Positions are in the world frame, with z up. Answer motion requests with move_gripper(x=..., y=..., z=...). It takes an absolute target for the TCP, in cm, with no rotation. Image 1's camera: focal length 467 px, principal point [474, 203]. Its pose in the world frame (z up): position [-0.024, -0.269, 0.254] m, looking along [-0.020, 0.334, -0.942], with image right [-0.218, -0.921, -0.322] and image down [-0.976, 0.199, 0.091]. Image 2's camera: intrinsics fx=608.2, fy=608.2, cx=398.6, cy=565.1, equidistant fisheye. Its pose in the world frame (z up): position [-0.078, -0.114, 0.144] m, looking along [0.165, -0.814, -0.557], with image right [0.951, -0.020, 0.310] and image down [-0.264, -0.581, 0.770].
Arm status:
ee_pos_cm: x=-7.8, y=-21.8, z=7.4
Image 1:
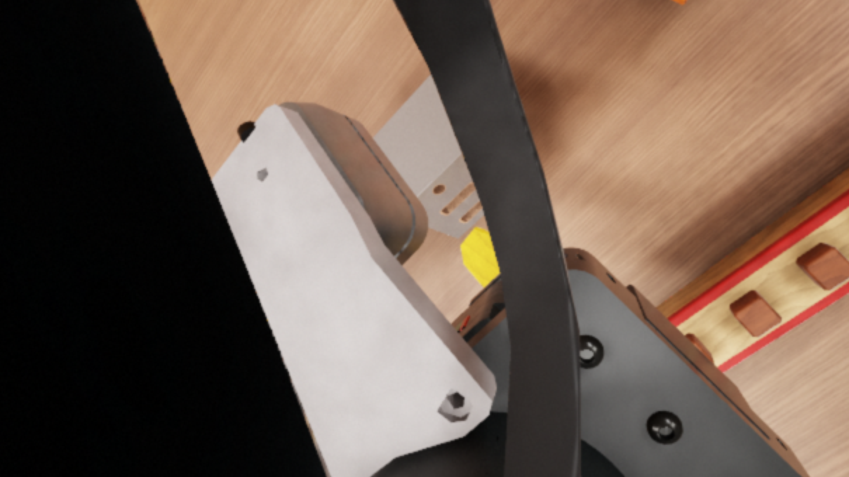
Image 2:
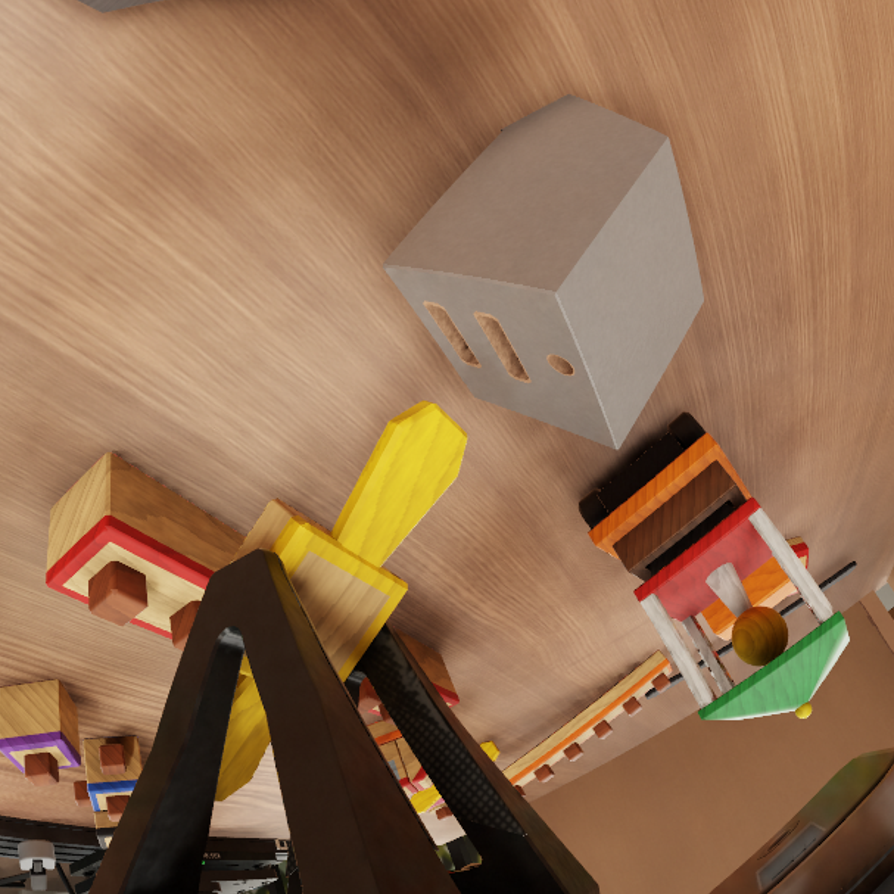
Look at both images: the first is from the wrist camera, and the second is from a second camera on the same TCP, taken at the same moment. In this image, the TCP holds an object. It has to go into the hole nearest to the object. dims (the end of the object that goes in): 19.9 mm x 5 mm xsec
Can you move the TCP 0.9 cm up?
move_gripper(x=-7.8, y=-21.8, z=8.3)
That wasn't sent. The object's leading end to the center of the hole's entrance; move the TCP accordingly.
move_gripper(x=-6.1, y=-21.2, z=6.2)
